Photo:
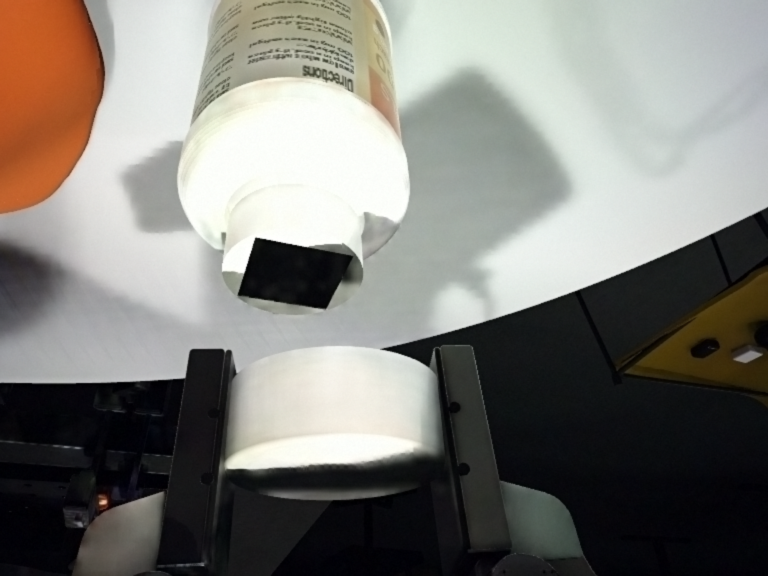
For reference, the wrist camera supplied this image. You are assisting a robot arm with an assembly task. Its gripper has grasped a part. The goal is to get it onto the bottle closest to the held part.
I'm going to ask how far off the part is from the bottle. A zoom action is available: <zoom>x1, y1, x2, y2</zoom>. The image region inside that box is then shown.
<zoom>60, 116, 520, 576</zoom>
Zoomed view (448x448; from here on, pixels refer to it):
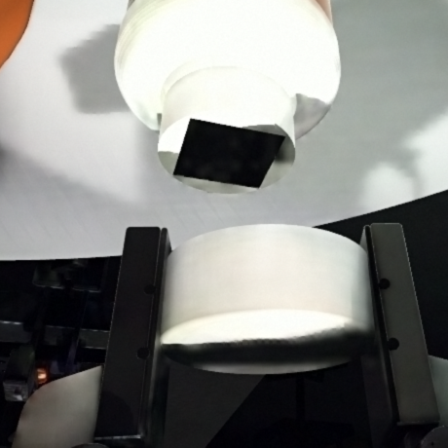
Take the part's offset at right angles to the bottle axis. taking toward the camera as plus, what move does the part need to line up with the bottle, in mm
-2.1 mm
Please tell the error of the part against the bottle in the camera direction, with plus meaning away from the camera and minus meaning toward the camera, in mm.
-2.1 mm
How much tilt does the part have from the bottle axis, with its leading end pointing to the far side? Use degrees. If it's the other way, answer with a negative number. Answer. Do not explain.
-4
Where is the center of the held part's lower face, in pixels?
[269, 269]
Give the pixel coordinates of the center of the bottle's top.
[227, 155]
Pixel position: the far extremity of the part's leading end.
[265, 303]
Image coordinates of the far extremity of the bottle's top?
[228, 194]
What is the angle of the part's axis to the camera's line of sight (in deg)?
68
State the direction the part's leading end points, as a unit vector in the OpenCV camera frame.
[-0.04, -0.84, 0.53]
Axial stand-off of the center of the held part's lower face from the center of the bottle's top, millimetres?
29.7 mm
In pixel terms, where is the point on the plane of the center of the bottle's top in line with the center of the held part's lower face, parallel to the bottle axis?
[267, 150]
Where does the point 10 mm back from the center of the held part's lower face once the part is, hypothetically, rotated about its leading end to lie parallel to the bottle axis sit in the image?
[269, 318]
